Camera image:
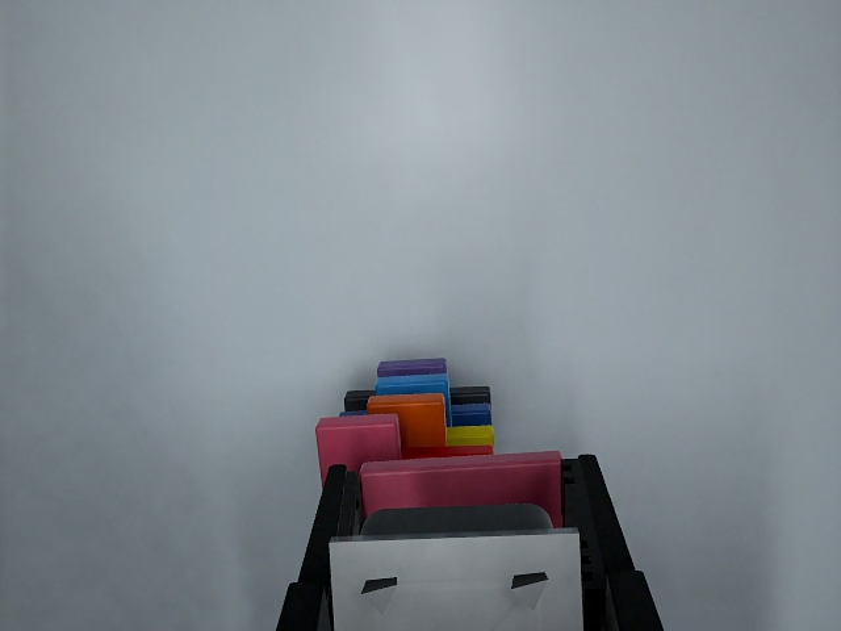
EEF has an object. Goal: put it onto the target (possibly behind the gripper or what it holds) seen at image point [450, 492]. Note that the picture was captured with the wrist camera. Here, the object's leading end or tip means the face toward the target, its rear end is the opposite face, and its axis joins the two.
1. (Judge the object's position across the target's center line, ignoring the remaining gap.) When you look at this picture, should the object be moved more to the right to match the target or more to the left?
left

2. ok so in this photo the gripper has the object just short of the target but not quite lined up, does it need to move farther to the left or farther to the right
farther to the left

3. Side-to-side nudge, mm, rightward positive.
-3.2 mm

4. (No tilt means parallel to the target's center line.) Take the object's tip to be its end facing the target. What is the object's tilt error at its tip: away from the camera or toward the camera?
The tip is off by 4° away from the camera.

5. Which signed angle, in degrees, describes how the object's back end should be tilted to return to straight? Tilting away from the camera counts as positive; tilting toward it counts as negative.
+4°

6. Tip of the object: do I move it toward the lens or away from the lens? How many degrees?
Toward the lens, 4°

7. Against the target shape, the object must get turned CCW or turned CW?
CW

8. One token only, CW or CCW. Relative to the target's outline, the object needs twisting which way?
CW

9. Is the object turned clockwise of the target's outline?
No.

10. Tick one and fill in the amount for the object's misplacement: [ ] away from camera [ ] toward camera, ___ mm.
Toward camera, 11.8 mm

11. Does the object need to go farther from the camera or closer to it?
Farther from the camera, by 11.8 mm.

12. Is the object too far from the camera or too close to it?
Too close to the camera, by 11.8 mm.
